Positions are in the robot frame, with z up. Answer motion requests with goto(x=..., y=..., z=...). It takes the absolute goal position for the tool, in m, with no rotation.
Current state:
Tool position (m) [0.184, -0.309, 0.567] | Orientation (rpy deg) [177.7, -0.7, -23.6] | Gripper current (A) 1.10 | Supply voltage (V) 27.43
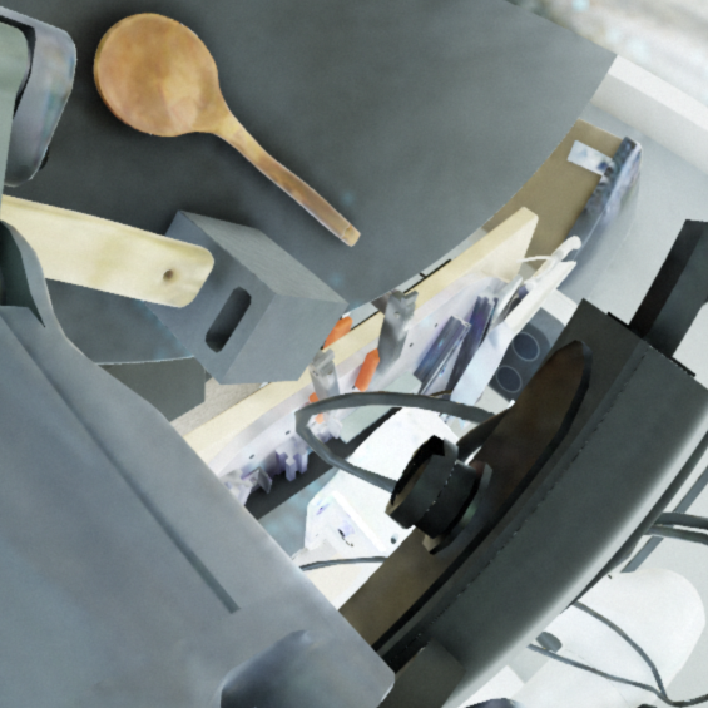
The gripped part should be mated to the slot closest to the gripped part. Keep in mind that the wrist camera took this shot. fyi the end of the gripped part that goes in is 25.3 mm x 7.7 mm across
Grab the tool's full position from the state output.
[0.184, -0.309, 0.567]
